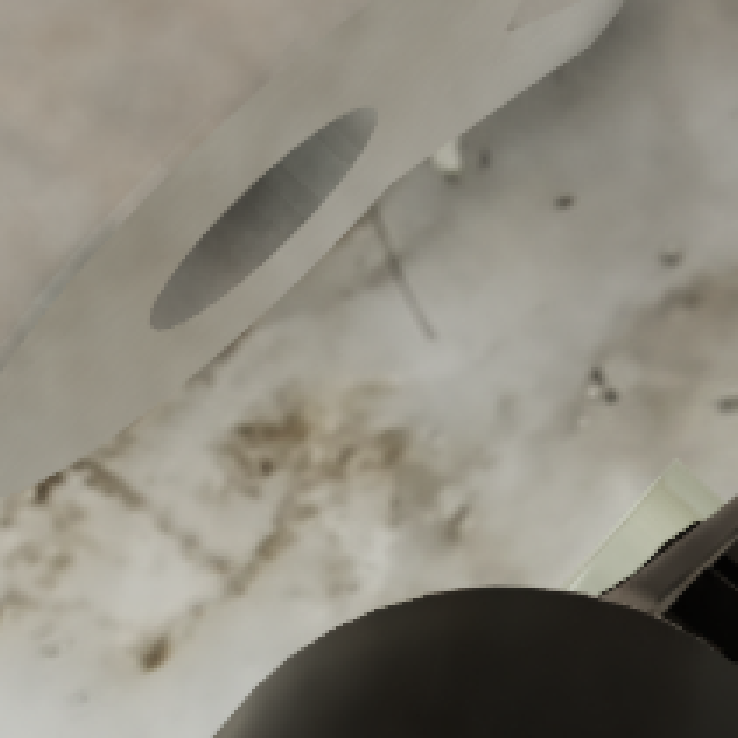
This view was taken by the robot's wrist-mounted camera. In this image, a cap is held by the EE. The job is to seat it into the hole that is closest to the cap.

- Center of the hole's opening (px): [267, 218]
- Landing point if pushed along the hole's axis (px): [249, 237]
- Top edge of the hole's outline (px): [377, 111]
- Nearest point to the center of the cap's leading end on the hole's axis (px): [609, 534]
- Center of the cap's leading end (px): [591, 553]
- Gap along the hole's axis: 27.6 mm
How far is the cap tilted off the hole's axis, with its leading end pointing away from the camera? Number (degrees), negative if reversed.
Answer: 1
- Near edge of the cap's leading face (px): [593, 557]
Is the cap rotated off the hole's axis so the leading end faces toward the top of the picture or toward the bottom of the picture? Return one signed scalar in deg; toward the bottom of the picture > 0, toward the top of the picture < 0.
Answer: 1
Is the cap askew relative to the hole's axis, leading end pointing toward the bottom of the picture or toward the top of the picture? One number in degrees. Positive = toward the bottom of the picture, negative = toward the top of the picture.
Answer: 1
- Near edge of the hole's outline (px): [242, 194]
